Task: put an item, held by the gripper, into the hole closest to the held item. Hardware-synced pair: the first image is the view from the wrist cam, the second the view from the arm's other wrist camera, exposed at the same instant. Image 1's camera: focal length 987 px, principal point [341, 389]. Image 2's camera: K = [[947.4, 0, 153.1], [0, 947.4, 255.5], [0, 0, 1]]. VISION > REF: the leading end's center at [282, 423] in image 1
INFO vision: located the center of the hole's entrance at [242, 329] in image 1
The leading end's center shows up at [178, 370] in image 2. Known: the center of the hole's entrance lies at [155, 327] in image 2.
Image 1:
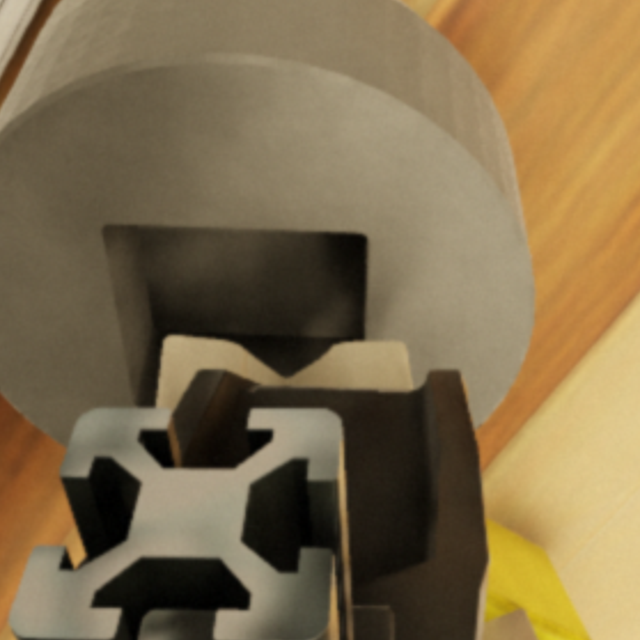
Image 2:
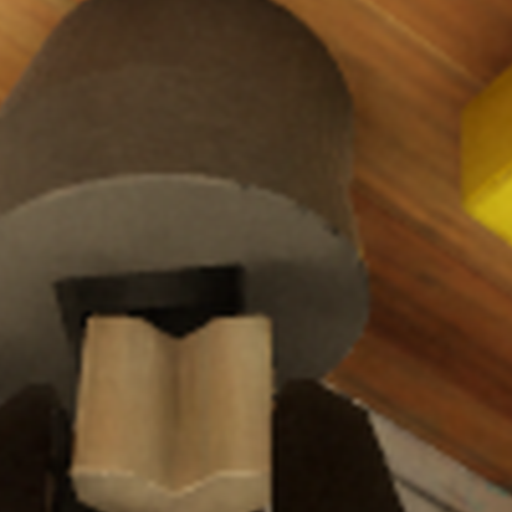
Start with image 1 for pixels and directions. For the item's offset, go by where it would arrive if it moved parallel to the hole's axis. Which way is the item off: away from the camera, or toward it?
away
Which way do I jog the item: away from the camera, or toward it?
toward
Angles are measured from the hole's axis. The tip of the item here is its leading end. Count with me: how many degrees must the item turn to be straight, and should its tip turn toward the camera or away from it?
4 degrees, toward the camera.
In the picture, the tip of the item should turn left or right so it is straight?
right
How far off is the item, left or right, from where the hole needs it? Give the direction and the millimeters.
5.7 mm right
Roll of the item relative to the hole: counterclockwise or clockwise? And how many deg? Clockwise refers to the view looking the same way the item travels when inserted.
3° clockwise
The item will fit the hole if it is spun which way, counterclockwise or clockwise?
counterclockwise
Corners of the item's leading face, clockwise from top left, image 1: [163, 333], [409, 339], [382, 500], [170, 498]
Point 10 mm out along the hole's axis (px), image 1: [234, 391]
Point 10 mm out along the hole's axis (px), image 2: [158, 382]
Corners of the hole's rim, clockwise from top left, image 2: [50, 278], [245, 263], [247, 371], [79, 383]
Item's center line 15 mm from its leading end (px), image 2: [176, 460]
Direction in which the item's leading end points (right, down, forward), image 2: [0.04, -0.71, 0.70]
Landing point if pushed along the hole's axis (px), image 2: [174, 305]
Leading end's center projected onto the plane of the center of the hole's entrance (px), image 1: [289, 351]
